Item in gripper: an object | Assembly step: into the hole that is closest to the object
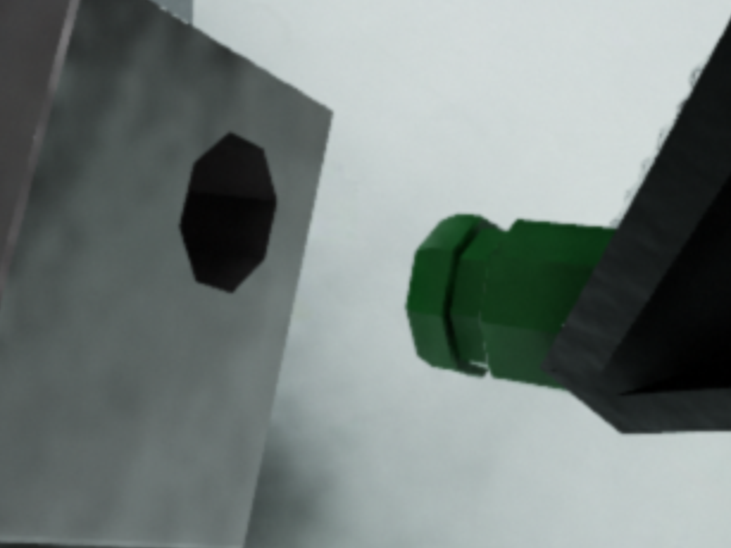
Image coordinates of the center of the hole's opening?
(230, 213)
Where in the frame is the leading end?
(439, 292)
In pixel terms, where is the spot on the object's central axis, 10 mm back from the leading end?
(522, 303)
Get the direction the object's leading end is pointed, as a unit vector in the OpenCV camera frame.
[-0.81, -0.03, 0.58]
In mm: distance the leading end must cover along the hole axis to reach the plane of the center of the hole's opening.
25 mm
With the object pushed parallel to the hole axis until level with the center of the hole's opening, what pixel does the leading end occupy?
(259, 265)
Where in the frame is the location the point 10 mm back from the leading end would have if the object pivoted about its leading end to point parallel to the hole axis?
(522, 304)
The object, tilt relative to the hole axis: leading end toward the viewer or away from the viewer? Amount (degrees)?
away, 1 degree
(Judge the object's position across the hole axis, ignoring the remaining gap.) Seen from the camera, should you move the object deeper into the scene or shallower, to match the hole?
Shallower
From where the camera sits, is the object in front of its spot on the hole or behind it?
behind
